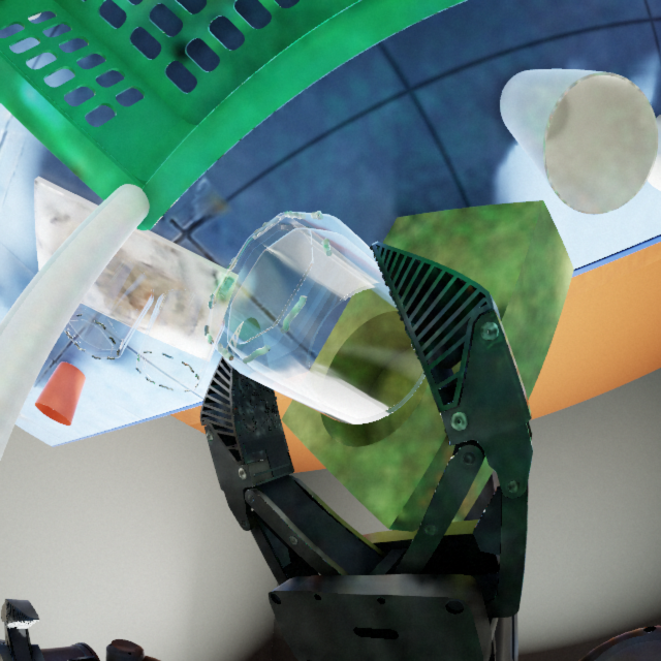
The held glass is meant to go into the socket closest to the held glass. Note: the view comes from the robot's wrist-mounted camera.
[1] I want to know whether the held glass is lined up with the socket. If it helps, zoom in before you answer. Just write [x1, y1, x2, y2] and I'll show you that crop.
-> [150, 210, 490, 550]
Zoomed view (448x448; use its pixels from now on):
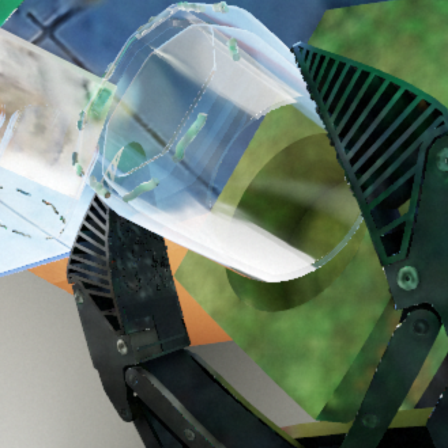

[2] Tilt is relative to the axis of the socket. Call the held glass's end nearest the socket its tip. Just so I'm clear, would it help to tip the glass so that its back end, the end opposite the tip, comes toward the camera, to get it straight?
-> No

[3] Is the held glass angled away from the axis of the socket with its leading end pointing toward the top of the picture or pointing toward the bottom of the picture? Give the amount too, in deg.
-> 0°

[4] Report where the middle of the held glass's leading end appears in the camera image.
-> (282, 183)

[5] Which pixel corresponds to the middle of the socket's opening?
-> (290, 217)

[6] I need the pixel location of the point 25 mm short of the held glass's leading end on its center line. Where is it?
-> (242, 156)

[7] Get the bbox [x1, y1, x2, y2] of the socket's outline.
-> [224, 133, 374, 311]

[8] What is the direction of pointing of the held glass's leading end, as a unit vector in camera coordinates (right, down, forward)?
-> [0.60, 0.40, 0.69]

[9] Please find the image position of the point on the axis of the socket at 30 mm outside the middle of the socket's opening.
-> (233, 181)

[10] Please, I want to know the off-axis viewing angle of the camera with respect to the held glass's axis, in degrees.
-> 40°

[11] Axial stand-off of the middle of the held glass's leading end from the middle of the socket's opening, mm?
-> 12 mm

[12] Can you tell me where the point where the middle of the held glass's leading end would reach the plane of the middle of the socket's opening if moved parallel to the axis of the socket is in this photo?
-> (303, 197)

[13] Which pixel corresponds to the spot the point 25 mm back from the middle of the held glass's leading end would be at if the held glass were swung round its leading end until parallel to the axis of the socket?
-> (232, 150)

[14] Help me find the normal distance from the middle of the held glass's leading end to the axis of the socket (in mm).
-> 9 mm

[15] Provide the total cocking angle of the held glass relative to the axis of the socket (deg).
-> 14°
